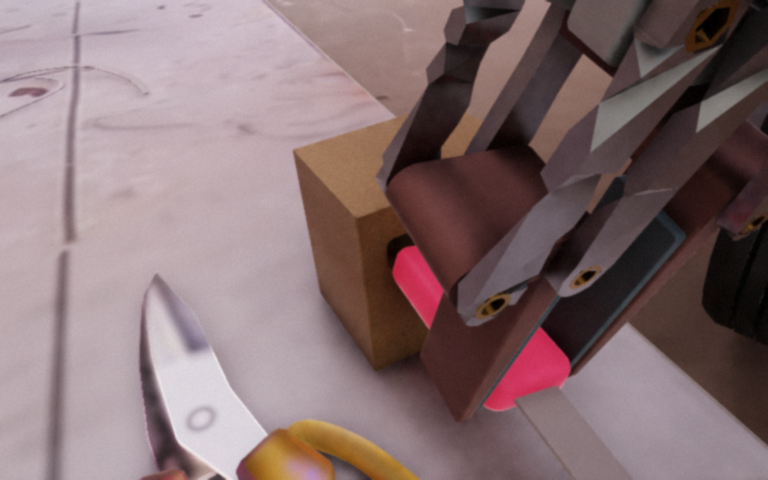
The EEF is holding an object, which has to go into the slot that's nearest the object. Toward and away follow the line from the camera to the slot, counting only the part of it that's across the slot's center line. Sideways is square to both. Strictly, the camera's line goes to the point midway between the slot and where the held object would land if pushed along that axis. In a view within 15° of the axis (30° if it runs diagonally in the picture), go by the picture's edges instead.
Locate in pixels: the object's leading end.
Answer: [425, 253]
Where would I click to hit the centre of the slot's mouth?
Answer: [425, 241]
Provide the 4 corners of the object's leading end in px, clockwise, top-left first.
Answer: [396, 245], [459, 237], [451, 261], [389, 270]
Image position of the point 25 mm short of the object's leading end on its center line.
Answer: [466, 306]
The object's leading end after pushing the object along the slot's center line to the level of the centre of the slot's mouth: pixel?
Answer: [422, 251]
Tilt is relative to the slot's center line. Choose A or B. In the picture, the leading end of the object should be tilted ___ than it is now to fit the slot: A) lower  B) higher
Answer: A
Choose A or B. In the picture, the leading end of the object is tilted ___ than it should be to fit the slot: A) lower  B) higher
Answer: B
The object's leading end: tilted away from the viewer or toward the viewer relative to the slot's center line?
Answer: Toward
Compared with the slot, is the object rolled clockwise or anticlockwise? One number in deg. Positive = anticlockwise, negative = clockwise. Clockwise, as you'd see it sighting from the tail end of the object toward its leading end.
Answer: -15
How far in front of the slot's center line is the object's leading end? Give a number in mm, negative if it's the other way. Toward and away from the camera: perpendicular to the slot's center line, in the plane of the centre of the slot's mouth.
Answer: -2.3
